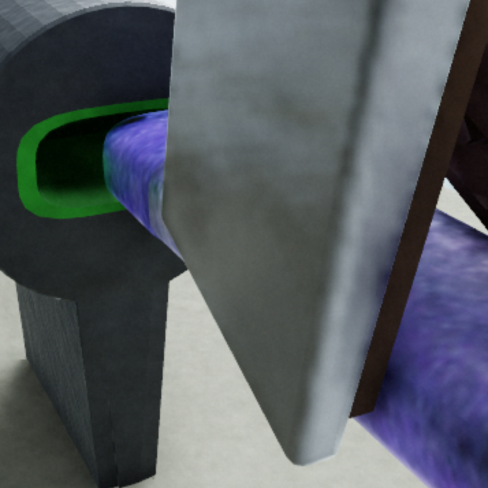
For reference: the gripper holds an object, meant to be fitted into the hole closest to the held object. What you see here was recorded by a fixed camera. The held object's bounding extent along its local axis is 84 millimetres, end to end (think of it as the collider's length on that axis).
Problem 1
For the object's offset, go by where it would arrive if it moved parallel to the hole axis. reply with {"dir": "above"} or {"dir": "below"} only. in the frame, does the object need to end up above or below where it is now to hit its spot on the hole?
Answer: {"dir": "below"}
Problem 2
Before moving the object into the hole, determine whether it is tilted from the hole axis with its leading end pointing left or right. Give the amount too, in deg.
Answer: 0 deg
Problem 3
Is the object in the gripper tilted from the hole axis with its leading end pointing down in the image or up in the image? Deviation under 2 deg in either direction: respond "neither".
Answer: down
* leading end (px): [174, 145]
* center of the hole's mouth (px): [121, 157]
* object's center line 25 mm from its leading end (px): [258, 204]
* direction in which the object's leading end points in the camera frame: [-0.48, -0.16, 0.86]
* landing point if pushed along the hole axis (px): [165, 138]
